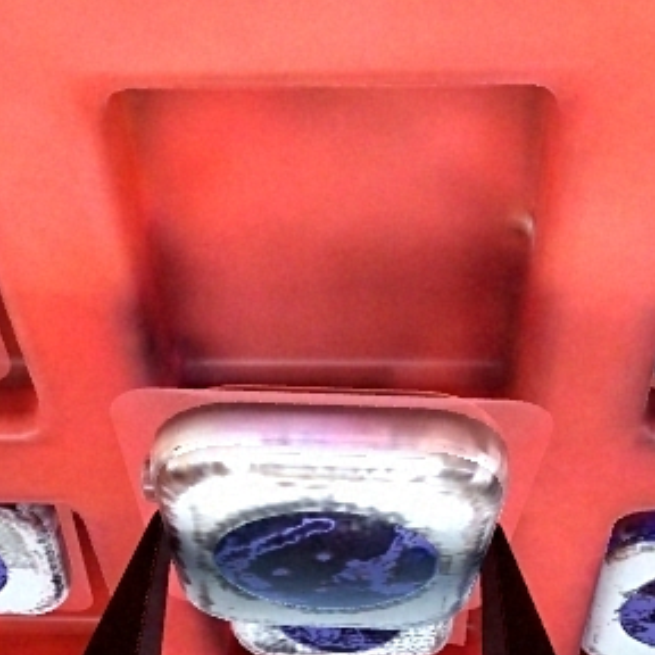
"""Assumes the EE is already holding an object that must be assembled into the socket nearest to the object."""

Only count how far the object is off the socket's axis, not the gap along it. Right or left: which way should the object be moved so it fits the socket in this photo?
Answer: left
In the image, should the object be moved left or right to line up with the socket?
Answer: Left
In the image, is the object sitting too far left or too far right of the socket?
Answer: Right
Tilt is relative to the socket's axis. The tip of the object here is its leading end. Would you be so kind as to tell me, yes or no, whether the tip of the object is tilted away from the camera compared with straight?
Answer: No
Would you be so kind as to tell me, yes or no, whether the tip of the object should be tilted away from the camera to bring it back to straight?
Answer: Yes
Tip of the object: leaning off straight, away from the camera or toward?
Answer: Toward
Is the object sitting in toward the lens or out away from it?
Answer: out
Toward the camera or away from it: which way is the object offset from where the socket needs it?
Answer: Away
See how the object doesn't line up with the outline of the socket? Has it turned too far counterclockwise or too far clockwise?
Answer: clockwise
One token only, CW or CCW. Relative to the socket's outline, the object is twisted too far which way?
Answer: CW
